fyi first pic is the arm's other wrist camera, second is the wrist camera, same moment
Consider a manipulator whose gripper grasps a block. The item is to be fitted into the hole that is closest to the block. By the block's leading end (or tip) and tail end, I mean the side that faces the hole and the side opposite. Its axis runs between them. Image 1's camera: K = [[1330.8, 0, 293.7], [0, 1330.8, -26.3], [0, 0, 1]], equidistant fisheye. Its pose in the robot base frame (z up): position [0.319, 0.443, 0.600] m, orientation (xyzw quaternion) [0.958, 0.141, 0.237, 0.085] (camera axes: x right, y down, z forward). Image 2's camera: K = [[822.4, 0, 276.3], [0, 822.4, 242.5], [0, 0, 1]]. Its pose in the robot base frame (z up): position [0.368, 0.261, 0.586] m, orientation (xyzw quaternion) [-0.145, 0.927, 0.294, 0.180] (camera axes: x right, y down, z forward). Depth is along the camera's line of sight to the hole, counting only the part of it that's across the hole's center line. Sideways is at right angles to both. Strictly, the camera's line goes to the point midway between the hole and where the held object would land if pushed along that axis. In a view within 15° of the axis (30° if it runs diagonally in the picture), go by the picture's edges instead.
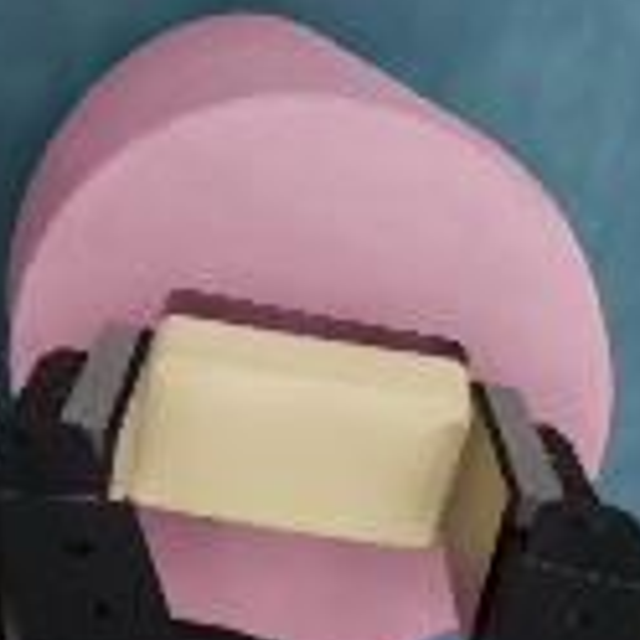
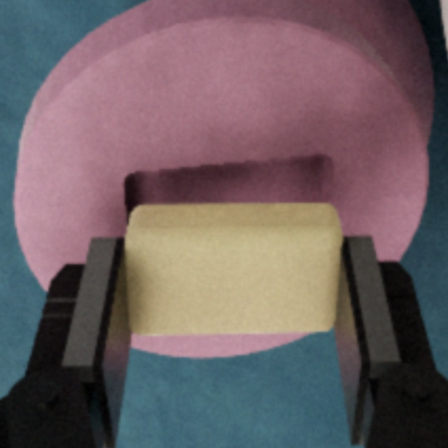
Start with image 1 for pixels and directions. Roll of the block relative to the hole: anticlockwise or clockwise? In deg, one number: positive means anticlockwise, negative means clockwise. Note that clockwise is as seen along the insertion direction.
-1

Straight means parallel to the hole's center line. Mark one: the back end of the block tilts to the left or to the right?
right

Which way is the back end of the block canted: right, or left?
It's canted right.

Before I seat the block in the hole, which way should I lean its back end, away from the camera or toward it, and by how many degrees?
Toward the camera, by 9 degrees.

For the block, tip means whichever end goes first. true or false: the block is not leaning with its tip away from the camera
true

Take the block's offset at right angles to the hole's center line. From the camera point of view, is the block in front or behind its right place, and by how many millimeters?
In front, 3 mm

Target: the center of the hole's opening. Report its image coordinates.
[300, 398]

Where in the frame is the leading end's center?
[299, 403]

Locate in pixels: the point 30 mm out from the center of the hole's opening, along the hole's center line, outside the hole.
[266, 481]

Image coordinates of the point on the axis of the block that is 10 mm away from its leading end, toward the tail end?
[296, 443]

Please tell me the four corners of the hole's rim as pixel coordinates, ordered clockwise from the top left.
[163, 282], [470, 342], [435, 507], [140, 446]

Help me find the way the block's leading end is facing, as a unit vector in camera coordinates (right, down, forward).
[0.04, -0.25, 0.97]

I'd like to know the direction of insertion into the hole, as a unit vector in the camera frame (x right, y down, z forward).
[0.15, -0.05, 0.99]

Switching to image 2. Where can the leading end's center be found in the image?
[233, 250]

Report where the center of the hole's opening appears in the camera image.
[230, 214]

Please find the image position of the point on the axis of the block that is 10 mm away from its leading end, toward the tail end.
[233, 274]

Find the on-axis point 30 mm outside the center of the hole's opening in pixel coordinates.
[252, 306]

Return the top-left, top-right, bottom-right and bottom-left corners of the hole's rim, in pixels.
[118, 173], [334, 153], [328, 250], [132, 272]

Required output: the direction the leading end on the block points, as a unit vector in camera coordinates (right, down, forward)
[-0.05, -0.48, 0.88]

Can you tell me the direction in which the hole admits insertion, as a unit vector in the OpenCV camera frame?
[-0.18, -0.62, 0.76]

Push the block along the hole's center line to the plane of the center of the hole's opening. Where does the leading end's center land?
[227, 225]

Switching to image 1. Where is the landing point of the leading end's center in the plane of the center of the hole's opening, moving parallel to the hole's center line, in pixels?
[308, 381]

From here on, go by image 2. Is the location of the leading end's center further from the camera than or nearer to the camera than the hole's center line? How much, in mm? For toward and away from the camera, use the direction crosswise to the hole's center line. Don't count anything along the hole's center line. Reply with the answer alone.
3 mm further

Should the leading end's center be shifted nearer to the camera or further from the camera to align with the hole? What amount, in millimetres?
3 mm nearer
